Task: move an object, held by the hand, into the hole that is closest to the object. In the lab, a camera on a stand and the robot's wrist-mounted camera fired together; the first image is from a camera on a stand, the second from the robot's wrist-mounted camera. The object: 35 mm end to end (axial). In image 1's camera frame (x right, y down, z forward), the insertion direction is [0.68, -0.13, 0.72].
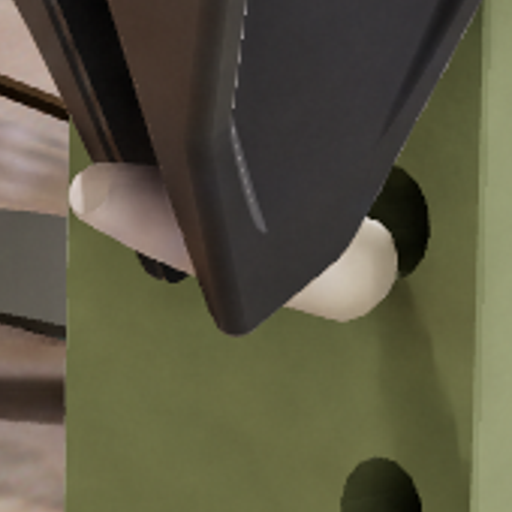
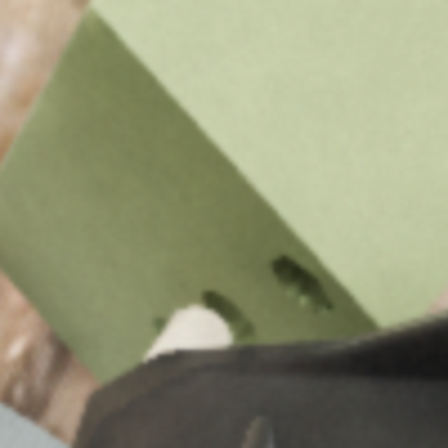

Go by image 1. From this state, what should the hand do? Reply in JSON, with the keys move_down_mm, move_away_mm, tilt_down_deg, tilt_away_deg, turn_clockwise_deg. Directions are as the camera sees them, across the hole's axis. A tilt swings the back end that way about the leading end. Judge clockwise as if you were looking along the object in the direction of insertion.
{"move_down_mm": -3.5, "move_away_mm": -2.1, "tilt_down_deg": 17, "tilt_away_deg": 13, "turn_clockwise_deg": 0}
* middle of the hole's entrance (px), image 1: x=388, y=222
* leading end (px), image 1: x=365, y=272
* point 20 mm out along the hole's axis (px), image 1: x=196, y=257
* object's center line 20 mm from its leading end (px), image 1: x=208, y=224
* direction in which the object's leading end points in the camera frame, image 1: [0.53, 0.19, 0.82]
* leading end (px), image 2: x=207, y=323
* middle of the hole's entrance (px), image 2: x=229, y=317
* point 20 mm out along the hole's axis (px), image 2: x=121, y=428
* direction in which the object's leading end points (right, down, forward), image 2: [0.43, -0.51, 0.75]
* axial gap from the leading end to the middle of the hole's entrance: 1.4 mm
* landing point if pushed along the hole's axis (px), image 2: x=214, y=316
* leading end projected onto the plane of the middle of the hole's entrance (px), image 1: x=378, y=270
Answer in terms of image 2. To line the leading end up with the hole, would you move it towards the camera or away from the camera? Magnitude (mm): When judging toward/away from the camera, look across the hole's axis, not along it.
3.8 mm towards
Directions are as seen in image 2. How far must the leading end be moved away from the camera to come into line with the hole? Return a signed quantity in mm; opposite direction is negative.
-3.8
